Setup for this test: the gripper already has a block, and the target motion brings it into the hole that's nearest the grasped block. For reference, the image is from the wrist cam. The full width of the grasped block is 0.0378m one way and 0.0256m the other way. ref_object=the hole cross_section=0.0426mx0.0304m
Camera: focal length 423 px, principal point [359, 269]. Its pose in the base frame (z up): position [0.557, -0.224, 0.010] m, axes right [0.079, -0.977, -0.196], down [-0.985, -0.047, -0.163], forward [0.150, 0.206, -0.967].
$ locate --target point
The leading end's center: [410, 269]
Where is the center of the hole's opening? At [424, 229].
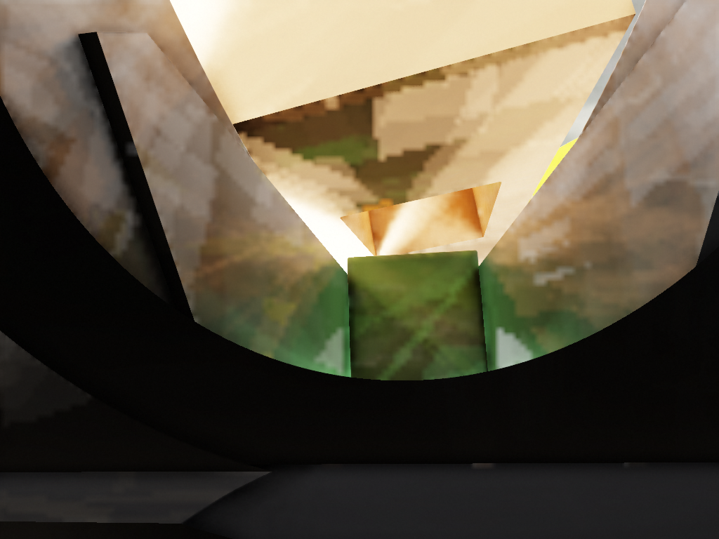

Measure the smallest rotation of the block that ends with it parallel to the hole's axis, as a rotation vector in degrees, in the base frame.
[0, 0, 7]
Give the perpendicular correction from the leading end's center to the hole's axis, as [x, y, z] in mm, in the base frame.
[1.2, -4.9, 3.4]
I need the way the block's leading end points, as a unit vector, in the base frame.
[0.99, 0.12, 0.00]
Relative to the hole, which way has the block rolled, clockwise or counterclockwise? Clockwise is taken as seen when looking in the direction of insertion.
clockwise
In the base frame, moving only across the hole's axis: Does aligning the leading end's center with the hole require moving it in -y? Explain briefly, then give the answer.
Move right ≈ 5.0 mm, along [0.24, -0.97, -0.02]
Move away from the camera ≈ -3.5 mm, along [-0.01, 0.02, -1.00]
y: 5.0 × -0.97 + -3.5 × 0.02 = -4.9 mm
So: yes
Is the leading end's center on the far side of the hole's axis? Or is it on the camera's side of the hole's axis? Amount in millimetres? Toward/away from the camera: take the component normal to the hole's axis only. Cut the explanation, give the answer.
far side, 3.5 mm
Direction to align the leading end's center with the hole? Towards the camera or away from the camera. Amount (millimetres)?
towards, 3.5 mm
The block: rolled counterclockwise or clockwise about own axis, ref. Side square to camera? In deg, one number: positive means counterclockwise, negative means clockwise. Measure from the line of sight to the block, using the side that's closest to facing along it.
-1
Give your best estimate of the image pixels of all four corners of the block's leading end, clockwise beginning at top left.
[346, 256], [477, 249], [455, 277], [364, 282]
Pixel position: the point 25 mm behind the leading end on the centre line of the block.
[416, 376]
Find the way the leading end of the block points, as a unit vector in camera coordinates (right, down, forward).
[-0.04, -0.98, 0.17]
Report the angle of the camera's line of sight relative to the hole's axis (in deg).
75 deg
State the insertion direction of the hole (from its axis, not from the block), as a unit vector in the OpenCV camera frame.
[-0.16, -0.97, 0.20]
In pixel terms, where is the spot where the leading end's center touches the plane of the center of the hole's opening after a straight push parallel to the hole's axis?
[404, 236]
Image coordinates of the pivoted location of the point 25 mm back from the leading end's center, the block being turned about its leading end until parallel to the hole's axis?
[430, 375]
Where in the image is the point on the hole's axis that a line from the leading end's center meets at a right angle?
[431, 262]
